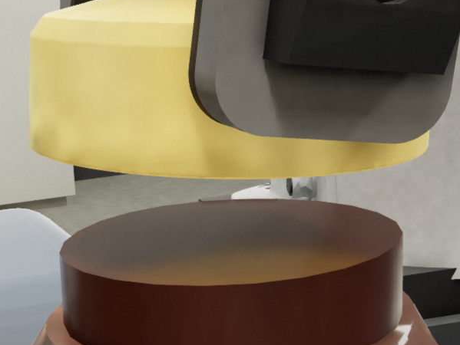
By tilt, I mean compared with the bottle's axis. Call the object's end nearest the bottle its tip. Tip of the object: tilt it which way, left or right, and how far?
3° to the right
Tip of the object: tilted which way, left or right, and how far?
3° to the left
